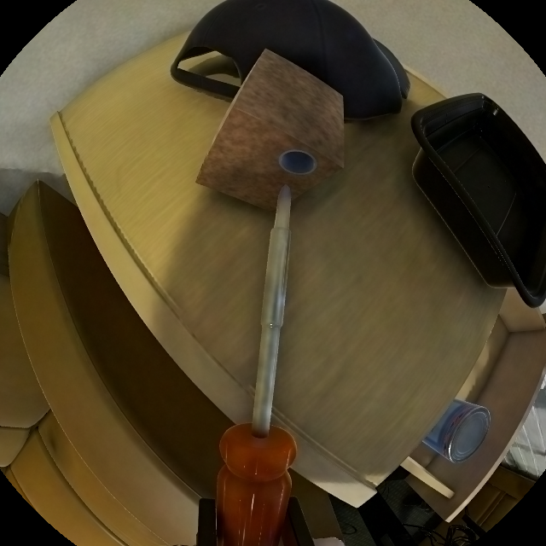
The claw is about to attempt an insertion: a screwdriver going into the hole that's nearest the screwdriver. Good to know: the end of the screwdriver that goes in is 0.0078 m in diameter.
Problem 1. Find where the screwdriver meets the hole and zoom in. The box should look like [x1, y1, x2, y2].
[220, 80, 360, 220]
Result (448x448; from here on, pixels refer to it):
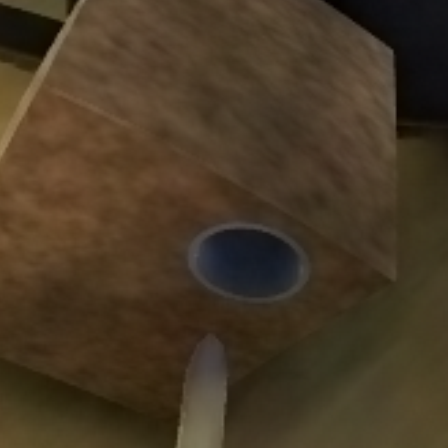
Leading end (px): (209, 335)
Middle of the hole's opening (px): (248, 264)
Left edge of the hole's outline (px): (194, 255)
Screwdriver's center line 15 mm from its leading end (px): (200, 434)
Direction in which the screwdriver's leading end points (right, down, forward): [0.10, -0.97, 0.22]
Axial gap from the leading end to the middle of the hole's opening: 5.1 mm
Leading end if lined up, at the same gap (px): (243, 295)
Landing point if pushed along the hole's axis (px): (215, 305)

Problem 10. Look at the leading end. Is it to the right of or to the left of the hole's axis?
Left

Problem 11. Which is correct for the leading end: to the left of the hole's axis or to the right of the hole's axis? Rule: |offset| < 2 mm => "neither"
Left

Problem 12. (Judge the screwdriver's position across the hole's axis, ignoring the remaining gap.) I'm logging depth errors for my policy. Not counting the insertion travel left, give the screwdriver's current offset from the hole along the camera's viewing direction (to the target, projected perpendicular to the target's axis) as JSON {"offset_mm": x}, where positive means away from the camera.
{"offset_mm": 9.8}

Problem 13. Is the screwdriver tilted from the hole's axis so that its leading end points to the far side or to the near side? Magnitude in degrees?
0°

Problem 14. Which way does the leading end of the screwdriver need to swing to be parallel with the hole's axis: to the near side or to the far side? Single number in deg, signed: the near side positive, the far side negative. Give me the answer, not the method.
0

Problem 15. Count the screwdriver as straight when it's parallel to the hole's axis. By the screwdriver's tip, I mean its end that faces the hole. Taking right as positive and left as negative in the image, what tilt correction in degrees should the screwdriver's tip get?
4°

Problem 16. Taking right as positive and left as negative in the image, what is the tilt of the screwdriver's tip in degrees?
-4°

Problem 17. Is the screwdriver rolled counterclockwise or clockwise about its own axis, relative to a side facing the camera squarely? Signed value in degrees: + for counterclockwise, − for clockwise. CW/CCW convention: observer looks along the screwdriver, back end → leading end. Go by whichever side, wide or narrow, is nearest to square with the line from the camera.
-14
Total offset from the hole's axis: 10.3 mm
